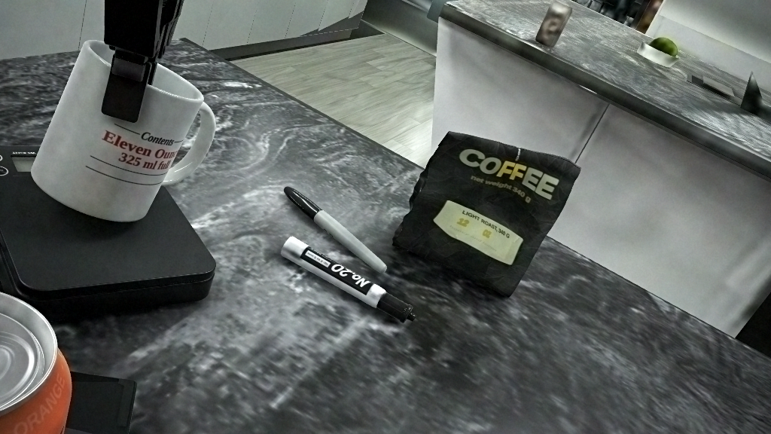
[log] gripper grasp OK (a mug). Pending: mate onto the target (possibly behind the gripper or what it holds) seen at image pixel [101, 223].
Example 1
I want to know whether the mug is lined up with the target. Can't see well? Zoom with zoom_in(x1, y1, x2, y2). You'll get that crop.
zoom_in(0, 20, 330, 350)
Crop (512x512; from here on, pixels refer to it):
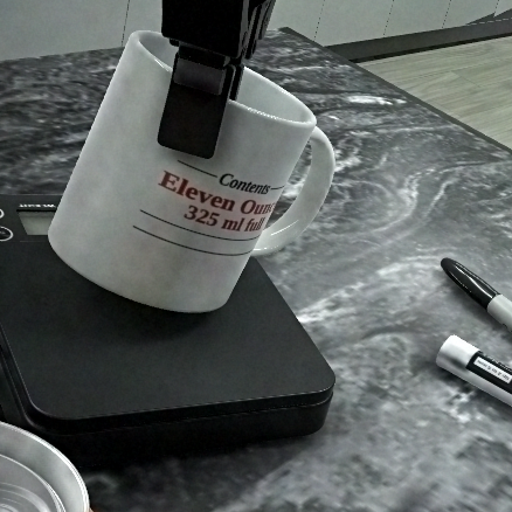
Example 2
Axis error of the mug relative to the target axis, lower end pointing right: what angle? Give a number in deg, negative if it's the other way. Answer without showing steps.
-12.1
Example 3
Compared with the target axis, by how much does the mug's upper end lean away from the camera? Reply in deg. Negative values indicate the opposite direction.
9.5
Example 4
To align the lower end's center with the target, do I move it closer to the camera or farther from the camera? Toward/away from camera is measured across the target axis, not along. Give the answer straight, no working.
closer
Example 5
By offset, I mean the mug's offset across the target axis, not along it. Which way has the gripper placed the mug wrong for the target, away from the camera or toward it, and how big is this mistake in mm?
Away from the camera, 14.6 mm.
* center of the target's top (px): (158, 315)
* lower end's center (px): (140, 266)
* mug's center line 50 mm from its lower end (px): (185, 170)
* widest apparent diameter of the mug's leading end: 191 px
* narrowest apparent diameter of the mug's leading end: 66 px
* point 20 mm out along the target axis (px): (165, 278)
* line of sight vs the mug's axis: 68.1 deg
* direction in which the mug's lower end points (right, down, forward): [-0.49, 0.84, 0.22]
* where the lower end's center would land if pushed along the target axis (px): (135, 293)
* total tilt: 15.4 deg
